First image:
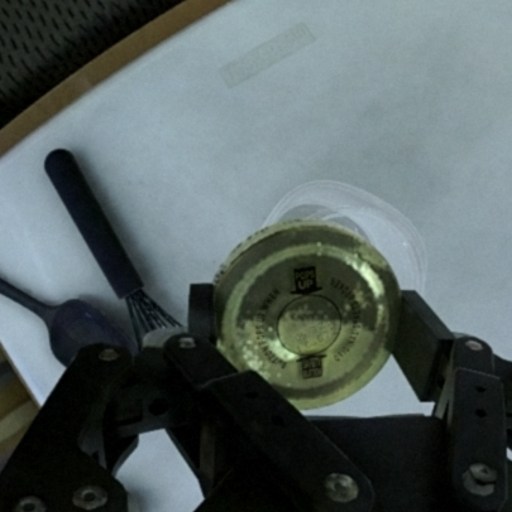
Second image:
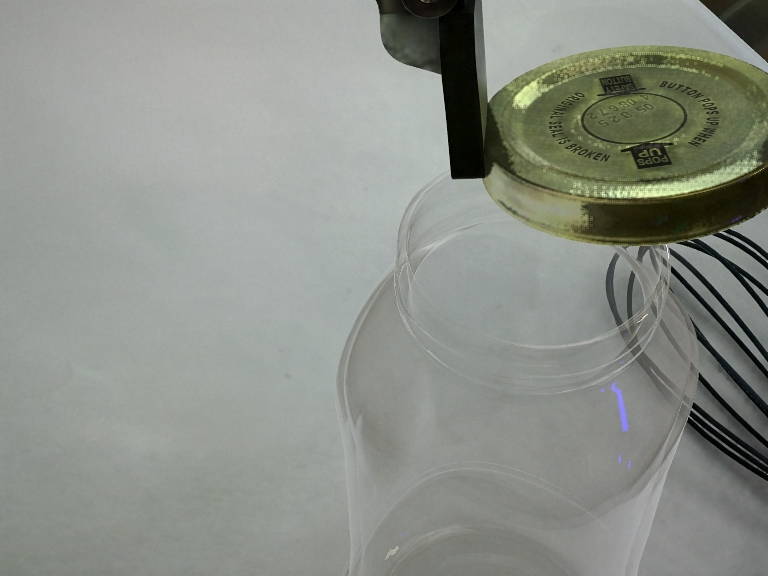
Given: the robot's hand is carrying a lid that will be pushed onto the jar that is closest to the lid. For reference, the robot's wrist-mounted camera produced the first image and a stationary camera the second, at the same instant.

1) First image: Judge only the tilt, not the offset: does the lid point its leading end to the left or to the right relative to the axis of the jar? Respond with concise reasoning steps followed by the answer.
Leading end at x=302, y=313
10 mm back along its center line: x=308, y=325
If it were straight, that would be at x=304, y=318
The difference has a component of 4.3 px to the right
At about 3.09 px/mm, that's 4.3 / 3.09 = 1.4 mm
Its tail end leans asin(1.4 / 10) = 8° that way, so its leading end points to the left
Answer: Left

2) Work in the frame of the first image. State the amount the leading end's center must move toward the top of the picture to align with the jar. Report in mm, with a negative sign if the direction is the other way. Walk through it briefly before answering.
Leading end at x=302, y=313, jar at x=351, y=286
Gap along the axis ≈ 19.1 mm
Pushed straight on, it lands at x=298, y=305
Its miss has a component of 19.4 px toward the bottom of the picture
Scale that way ≈ 2.64 px/mm
Offset = 19.4 / 2.64 = 7.3 mm
Answer: 7.3

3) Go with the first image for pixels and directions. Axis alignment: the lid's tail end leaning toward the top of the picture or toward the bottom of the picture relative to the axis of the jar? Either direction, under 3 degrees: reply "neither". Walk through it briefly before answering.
Leading end at x=302, y=313
10 mm back along its center line: x=308, y=325
If it were straight, that would be at x=304, y=318
The difference has a component of 7.1 px toward the bottom of the picture
At about 3.07 px/mm, that's 7.1 / 3.07 = 2.3 mm
Its tail end leans asin(2.3 / 10) = 13° that way, so its leading end points toward the top of the picture
Answer: Down
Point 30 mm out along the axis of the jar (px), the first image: x=367, y=297
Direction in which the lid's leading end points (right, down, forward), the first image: [-0.01, -0.37, 0.93]
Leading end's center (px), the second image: x=636, y=160
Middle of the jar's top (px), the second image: x=533, y=242
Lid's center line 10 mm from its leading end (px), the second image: x=635, y=118
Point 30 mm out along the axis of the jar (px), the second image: x=546, y=142
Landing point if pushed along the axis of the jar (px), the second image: x=624, y=222

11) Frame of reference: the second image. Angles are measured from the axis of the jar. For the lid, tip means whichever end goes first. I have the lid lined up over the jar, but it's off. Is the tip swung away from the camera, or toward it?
Toward the camera.

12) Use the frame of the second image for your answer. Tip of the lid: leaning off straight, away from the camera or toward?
Toward
